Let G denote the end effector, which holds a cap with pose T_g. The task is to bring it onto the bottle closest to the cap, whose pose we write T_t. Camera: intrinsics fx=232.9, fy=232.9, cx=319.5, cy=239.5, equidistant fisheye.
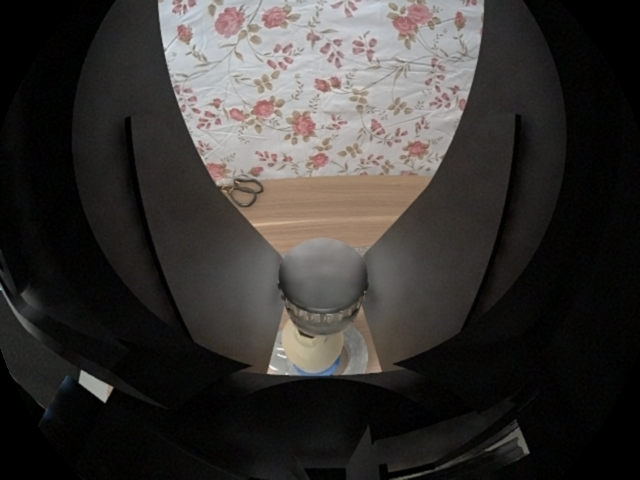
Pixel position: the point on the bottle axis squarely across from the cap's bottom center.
x=304, y=284

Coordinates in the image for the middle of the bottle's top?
x=311, y=323

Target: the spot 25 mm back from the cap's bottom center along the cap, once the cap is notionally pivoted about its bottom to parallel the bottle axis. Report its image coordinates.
x=323, y=281

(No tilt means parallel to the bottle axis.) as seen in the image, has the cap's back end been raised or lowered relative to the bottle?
it's been raised.

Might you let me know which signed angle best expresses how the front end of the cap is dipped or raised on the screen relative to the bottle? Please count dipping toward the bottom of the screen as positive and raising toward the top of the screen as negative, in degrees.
+4.8°

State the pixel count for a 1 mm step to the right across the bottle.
1.3

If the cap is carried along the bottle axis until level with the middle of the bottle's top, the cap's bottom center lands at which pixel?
x=322, y=335

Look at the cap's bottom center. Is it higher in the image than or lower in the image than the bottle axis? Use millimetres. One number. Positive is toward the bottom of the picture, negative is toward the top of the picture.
10

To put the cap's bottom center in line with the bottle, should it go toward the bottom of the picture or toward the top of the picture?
Up

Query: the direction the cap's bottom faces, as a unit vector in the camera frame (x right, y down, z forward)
[0.01, 0.64, 0.77]

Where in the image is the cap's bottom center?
x=322, y=303
